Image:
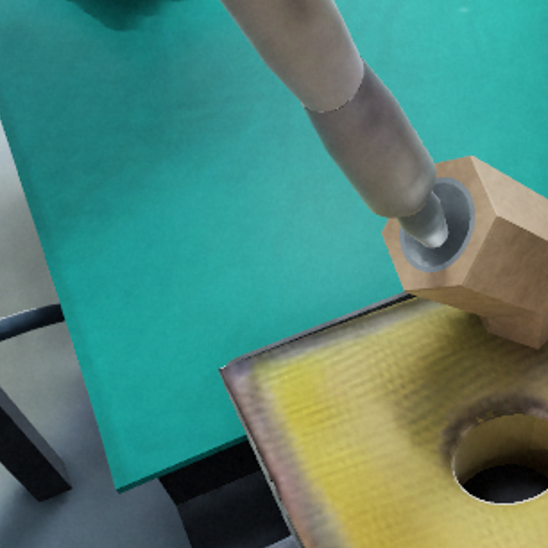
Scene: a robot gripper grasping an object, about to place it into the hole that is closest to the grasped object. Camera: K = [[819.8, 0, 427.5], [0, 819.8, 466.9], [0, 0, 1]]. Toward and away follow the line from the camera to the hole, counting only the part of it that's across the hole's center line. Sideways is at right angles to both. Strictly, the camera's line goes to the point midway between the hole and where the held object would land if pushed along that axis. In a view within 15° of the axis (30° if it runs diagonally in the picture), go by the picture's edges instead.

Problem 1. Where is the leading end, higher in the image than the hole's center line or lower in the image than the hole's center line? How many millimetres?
Lower, 2.0 mm

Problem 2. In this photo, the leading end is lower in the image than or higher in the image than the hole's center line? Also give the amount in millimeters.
Lower, 2.0 mm

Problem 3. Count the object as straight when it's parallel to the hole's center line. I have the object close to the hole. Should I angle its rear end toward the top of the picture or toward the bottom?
Bottom

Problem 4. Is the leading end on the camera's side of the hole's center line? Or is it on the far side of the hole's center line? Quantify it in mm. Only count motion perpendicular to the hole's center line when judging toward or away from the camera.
Camera's side, 2.6 mm

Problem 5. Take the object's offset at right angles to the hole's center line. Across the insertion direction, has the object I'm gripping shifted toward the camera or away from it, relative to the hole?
It has shifted toward the camera.

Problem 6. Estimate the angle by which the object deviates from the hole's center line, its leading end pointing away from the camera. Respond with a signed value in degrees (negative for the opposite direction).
+10

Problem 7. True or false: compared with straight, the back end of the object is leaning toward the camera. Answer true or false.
true

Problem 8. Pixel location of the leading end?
[438, 241]

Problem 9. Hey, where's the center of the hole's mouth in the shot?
[436, 225]

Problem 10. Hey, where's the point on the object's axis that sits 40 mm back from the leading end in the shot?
[317, 59]

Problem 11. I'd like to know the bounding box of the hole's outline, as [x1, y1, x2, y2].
[403, 182, 470, 266]

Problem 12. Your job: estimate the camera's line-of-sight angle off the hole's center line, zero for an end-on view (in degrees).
41 deg

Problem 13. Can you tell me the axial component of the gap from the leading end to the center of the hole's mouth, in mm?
1.1 mm

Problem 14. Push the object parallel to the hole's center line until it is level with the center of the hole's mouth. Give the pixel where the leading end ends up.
[443, 243]
